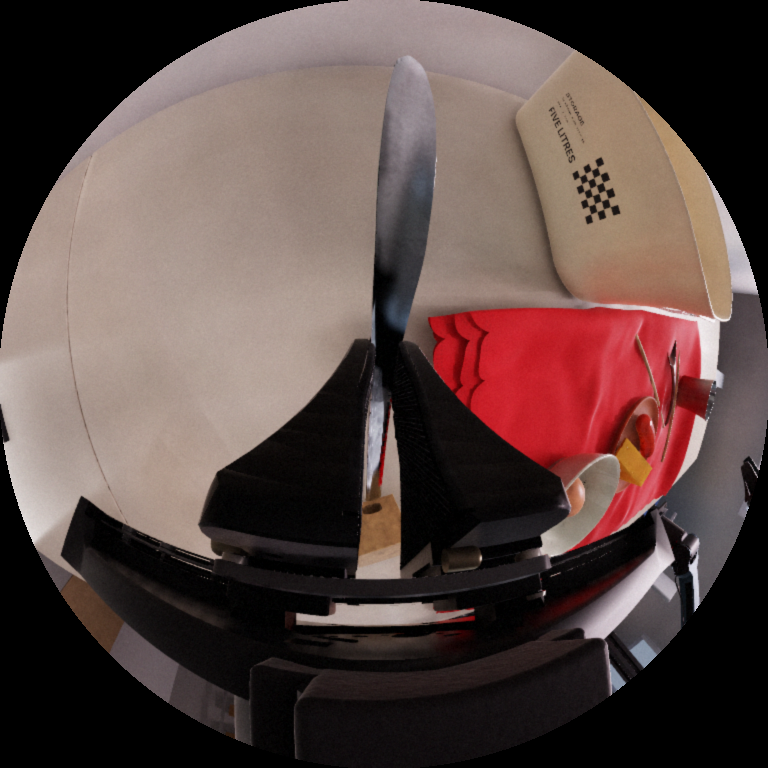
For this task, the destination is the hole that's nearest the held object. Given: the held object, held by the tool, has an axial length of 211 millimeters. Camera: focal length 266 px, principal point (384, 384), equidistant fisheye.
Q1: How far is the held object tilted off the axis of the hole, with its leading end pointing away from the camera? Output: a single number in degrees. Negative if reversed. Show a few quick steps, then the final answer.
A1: If it were straight, the held object would be seen about 26° from end-on
It's seen about 25° from end-on
Its back end leans 26 - 25 = 1° nearer to the camera, so its leading end points further from the camera
Answer: +1

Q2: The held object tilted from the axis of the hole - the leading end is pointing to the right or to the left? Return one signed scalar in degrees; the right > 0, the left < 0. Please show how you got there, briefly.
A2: Leading end at (372, 498)
50 mm back along its center line: (376, 457)
If it were straight, that would be at (375, 456)
The difference has a component of 1.0 px to the right
At about 1.94 px/mm, that's 1.0 / 1.94 = 0.5 mm
Its back end leans asin(0.5 / 50) = 1° that way, so its leading end points to the left
Answer: -1
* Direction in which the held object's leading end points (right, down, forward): [-0.07, 0.76, 0.64]
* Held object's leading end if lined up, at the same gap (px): (372, 500)
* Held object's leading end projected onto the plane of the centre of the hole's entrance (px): (372, 506)
